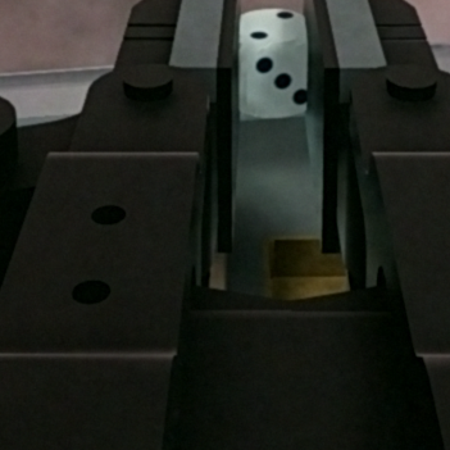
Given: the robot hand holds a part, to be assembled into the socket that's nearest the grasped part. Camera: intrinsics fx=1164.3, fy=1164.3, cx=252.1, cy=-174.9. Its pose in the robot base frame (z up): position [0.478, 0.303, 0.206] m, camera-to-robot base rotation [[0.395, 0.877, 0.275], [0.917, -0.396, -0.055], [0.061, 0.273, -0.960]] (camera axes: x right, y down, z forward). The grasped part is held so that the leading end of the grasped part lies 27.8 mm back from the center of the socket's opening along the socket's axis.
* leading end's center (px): (272,99)
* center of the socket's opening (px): (329,275)
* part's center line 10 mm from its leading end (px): (272,31)
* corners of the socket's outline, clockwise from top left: (267,239), (379,238), (396,314), (273,315)
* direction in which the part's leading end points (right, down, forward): [0.00, 0.96, 0.27]
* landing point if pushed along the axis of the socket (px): (269,274)
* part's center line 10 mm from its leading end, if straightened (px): (272,32)
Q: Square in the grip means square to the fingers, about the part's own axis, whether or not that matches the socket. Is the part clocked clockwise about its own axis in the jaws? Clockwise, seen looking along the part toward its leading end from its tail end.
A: no
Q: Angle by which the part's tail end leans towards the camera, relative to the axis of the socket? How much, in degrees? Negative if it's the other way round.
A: 0
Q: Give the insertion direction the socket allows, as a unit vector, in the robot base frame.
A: [0.92, -0.40, 0.00]
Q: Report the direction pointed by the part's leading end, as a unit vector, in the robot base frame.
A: [0.92, -0.39, 0.01]
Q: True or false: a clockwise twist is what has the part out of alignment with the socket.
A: False
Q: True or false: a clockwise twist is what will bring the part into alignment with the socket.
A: True
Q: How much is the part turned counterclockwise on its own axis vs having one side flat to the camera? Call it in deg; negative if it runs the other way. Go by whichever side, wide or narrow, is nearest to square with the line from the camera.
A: 15
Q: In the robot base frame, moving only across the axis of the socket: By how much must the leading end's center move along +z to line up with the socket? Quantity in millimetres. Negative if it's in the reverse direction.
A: 0.7
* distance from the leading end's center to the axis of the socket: 8.5 mm
